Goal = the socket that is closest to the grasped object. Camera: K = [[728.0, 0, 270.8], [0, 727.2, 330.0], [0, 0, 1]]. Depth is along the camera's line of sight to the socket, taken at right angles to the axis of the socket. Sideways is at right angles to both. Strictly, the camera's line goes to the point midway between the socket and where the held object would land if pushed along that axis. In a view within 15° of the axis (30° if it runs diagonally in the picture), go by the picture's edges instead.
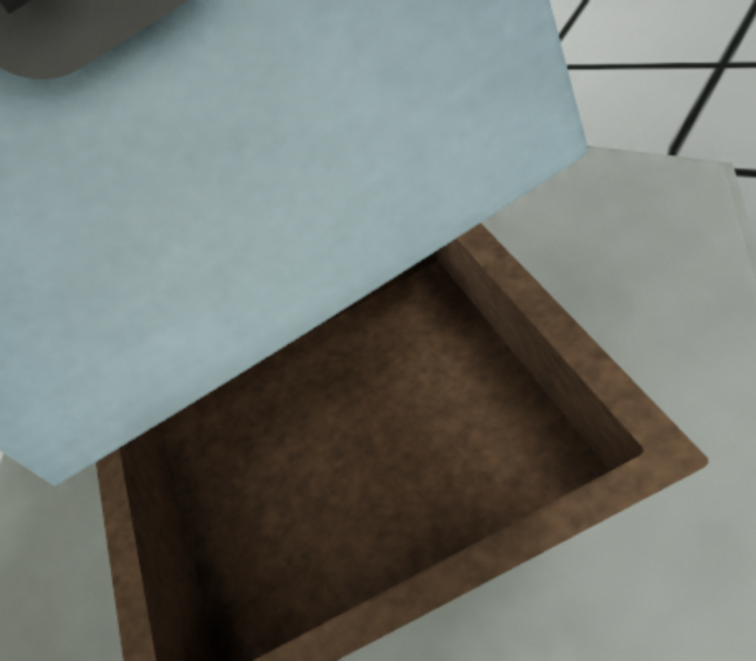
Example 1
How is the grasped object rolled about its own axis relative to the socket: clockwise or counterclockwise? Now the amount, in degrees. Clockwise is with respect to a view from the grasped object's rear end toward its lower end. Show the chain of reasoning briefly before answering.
Across its lower end, its midline runs from (44, 310) to (443, 42)
Matched to the socket, that would run from (44, 312) to (442, 41)
So it's rolled about 1° clockwise
Final answer: Clockwise, 1°
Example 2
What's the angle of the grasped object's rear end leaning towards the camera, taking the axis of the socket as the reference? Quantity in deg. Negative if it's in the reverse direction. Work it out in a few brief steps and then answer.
If it were straight, the grasped object would be seen about 59° from end-on
It's seen about 59° from end-on
Its rear end leans 59 - 59 = 0°
Final answer: 0
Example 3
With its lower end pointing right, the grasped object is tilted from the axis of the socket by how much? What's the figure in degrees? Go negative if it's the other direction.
+4
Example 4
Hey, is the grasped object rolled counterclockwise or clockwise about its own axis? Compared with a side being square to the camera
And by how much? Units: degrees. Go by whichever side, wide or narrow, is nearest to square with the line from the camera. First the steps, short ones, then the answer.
Across its lower end, its midline runs from (44, 310) to (443, 42)
Square to the camera, that would run from (46, 322) to (433, 35)
So it's rolled about 5° clockwise
Final answer: Clockwise, 5°
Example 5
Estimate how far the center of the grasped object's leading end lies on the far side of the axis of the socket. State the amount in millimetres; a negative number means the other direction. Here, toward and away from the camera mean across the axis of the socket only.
+10.6
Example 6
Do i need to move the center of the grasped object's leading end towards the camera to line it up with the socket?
Yes
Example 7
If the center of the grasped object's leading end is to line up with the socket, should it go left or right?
Left
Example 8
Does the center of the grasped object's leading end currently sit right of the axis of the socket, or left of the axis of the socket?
Right
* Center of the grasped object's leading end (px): (234, 182)
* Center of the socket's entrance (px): (309, 395)
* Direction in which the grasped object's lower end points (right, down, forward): [0.47, 0.57, 0.67]
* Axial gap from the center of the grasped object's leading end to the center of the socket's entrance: 36.7 mm
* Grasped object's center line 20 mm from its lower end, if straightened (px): (165, 67)
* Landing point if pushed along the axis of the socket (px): (325, 333)
